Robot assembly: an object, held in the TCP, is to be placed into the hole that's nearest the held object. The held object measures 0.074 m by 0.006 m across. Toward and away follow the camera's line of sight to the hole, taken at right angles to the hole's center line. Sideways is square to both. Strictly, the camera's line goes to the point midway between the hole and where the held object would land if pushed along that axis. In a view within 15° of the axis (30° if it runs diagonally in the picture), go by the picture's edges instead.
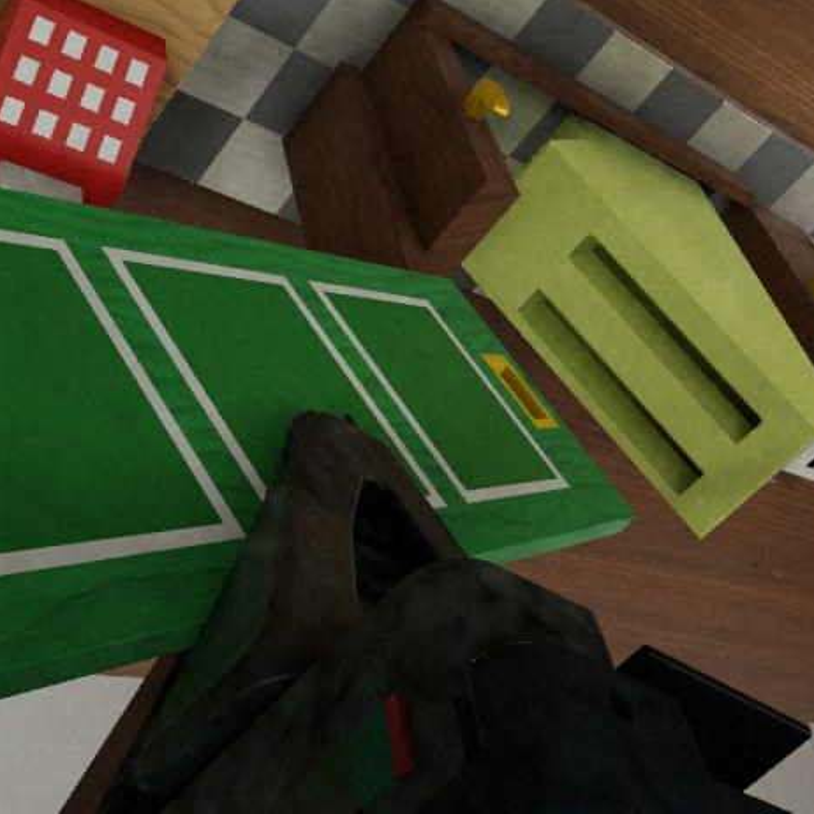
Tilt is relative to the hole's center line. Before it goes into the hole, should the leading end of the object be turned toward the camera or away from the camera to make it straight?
toward

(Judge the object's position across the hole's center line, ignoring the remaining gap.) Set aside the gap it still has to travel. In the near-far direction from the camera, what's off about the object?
It's too near the camera.

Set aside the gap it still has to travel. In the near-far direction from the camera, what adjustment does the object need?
Move it farther from the camera.

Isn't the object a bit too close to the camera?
Yes

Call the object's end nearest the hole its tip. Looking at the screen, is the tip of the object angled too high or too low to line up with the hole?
Too low

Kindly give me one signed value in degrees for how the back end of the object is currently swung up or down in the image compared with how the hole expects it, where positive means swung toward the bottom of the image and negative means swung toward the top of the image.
-12°
